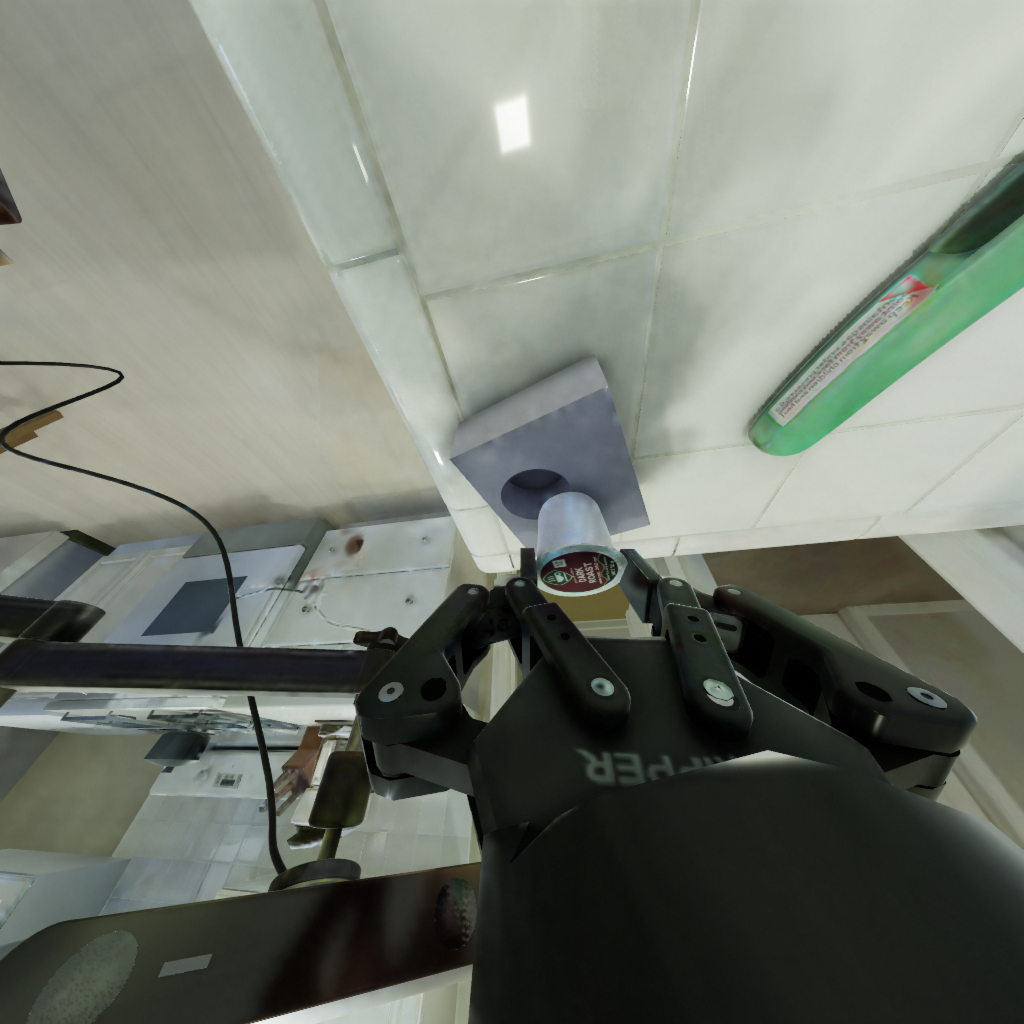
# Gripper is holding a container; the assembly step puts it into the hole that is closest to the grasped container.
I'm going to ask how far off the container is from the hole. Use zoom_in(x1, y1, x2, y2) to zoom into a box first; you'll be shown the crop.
zoom_in(410, 380, 630, 600)
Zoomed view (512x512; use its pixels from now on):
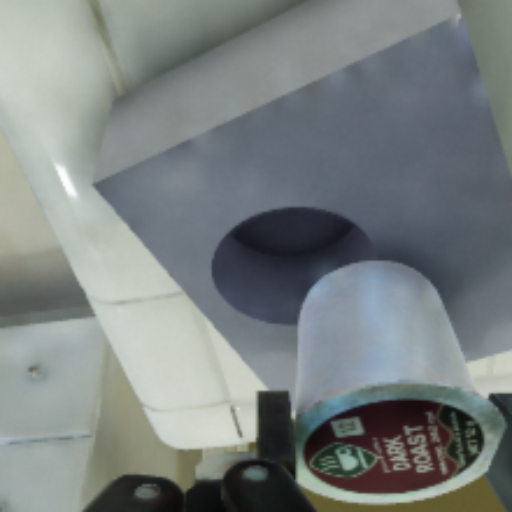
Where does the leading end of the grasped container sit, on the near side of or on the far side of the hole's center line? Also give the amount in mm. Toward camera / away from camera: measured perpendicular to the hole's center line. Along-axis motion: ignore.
Far side, 15.5 mm
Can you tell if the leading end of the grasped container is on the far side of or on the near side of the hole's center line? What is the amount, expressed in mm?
Far side, 15.5 mm
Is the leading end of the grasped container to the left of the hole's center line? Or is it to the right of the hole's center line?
Right
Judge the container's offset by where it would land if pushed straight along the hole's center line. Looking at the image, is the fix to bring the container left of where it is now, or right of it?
The fix is to bring it left.
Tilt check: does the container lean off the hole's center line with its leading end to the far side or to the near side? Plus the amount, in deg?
Far side, 1°
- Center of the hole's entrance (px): (293, 271)
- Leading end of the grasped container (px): (367, 304)
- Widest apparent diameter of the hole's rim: 166 px
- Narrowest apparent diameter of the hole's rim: 117 px
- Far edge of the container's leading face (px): (369, 345)
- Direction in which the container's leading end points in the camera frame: [0.01, -0.73, 0.69]
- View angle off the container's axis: 47°
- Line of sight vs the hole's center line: 45°
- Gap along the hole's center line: 0.4 mm
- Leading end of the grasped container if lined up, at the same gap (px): (293, 272)
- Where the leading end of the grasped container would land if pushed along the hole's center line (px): (367, 303)
